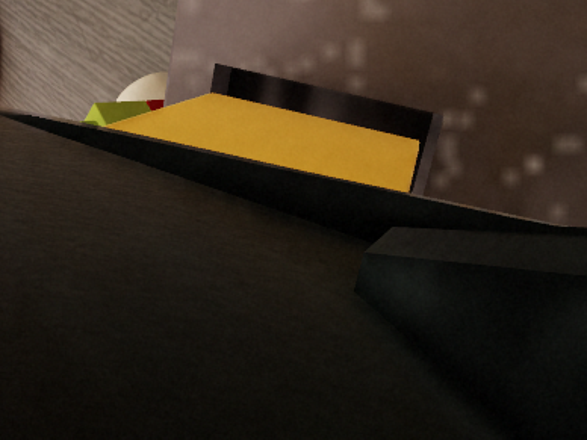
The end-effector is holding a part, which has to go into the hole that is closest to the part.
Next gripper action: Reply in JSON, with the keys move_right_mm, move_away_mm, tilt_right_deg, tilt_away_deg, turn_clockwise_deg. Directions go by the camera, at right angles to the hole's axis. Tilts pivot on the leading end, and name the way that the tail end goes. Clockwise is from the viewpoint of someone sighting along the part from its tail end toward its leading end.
{"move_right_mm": 0.5, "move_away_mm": -0.8, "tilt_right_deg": 6, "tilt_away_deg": 9, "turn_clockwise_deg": 1}
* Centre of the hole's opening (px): (289, 266)
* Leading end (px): (276, 299)
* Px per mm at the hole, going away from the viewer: 4.9
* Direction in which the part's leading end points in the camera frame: [0.27, -0.15, 0.95]
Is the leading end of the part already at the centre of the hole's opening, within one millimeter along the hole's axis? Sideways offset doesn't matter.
No
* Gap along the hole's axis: 10.7 mm
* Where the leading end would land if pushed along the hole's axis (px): (285, 269)
